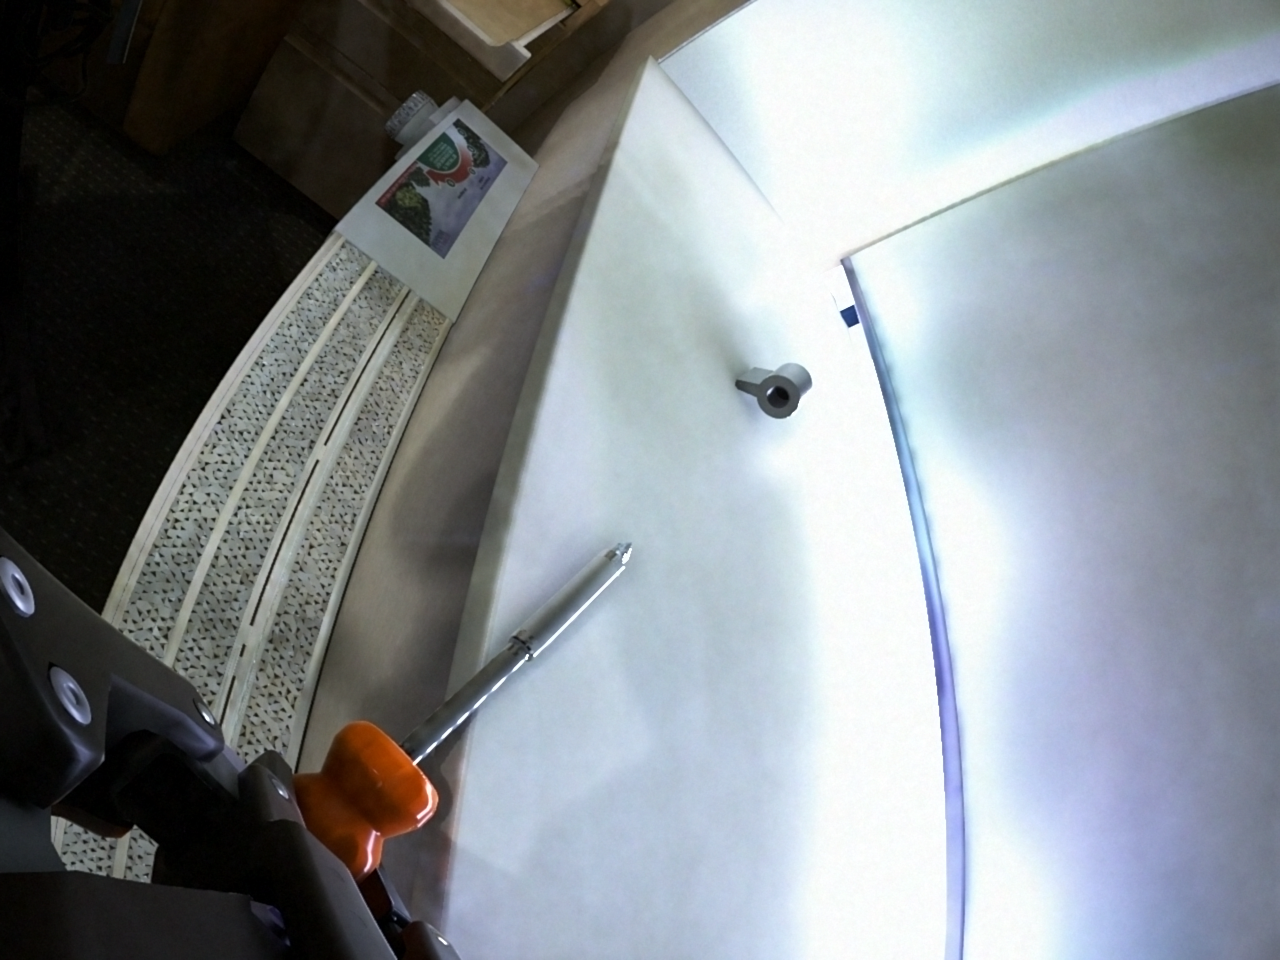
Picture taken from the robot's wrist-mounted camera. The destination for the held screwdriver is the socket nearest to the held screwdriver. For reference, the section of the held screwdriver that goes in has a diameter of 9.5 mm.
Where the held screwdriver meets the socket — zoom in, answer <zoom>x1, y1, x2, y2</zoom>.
<zoom>510, 350, 810, 650</zoom>
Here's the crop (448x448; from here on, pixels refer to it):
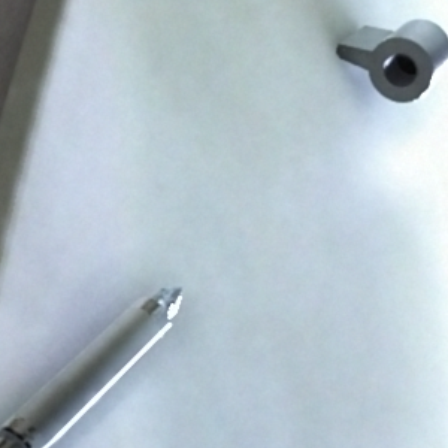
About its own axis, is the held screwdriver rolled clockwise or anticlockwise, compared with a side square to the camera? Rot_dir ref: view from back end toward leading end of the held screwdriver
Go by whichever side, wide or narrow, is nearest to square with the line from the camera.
anticlockwise
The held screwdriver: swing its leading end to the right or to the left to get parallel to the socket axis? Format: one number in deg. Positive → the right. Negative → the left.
-4
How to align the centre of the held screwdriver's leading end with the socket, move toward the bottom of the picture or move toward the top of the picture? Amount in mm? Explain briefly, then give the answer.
Leading end at (180, 288), socket at (400, 70)
Gap along the axis ≈ 181.5 mm
Pushed straight in, it lands at (388, 82)
Its miss has a component of 14.1 px toward the bottom of the picture
Scale that way ≈ 2.35 px/mm
Offset = 14.1 / 2.35 = 6.0 mm
Answer: up, 6.0 mm
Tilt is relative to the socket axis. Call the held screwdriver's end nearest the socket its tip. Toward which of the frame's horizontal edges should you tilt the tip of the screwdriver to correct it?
Toward the bottom edge
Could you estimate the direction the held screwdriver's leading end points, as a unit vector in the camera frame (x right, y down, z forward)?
[0.51, -0.44, 0.74]
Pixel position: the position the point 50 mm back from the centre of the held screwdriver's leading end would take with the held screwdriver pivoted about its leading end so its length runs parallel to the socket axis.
(52, 410)
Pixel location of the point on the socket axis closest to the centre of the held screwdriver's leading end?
(198, 269)
